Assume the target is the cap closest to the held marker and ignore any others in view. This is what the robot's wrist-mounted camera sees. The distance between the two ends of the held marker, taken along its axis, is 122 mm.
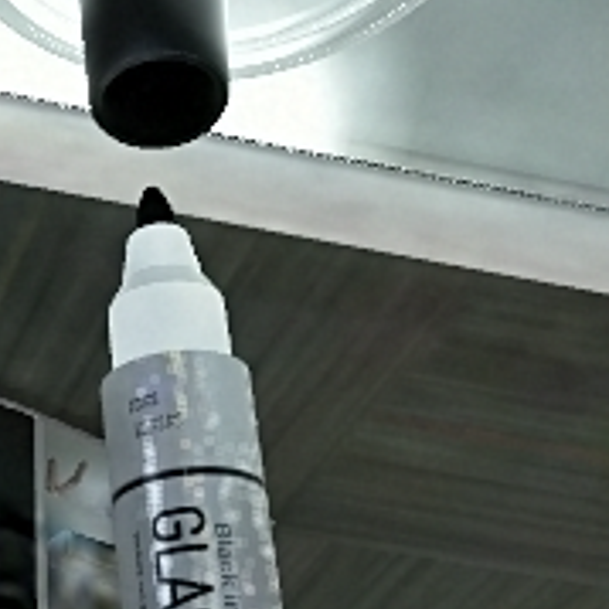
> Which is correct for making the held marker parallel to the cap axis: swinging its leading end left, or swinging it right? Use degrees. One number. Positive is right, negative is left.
2.4

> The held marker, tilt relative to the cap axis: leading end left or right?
left

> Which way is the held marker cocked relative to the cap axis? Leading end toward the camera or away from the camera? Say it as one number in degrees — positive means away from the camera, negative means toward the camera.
-11.3

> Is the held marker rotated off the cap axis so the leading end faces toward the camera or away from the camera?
toward

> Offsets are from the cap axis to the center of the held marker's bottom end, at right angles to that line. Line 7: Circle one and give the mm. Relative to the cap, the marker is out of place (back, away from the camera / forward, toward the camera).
Back, away from the camera, 1.7 mm

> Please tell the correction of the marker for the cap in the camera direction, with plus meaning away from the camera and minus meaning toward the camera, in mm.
-1.7 mm

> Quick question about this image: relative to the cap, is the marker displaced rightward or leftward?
It's displaced leftward.

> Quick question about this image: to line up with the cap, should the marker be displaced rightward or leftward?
It should be displaced rightward.
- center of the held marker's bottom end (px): (151, 188)
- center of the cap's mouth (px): (159, 102)
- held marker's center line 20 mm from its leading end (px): (170, 347)
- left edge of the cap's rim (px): (100, 108)
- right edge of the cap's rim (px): (219, 96)
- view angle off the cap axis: 44.9°
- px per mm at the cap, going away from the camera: 6.2
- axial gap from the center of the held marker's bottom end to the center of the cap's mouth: 11.7 mm
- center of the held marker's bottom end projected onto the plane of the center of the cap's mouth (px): (146, 114)
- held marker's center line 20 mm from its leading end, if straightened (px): (161, 328)
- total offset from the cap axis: 2.3 mm
